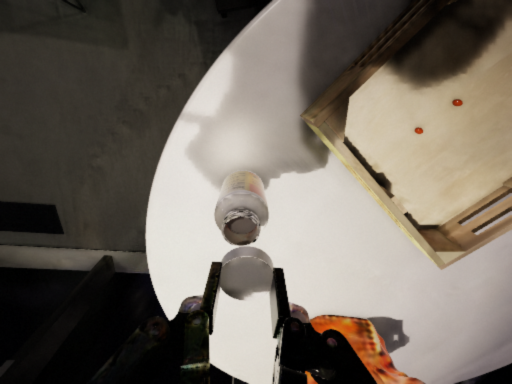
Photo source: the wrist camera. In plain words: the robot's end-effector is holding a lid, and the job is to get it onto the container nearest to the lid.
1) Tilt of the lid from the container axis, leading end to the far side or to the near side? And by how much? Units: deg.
far side, 5°
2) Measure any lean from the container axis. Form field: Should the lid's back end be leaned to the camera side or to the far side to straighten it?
The back end should be leaned 5° to the far side.
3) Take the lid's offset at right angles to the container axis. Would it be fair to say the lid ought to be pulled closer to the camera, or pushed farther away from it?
pulled
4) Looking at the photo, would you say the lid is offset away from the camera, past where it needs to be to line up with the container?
Yes
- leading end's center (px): x=246, y=268
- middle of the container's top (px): x=240, y=232
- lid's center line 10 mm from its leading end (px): x=246, y=278
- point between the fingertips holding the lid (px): x=246, y=274
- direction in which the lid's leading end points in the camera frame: [-0.02, -0.36, 0.93]
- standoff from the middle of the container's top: 41.4 mm
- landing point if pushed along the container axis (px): x=247, y=234
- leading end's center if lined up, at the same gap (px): x=239, y=266
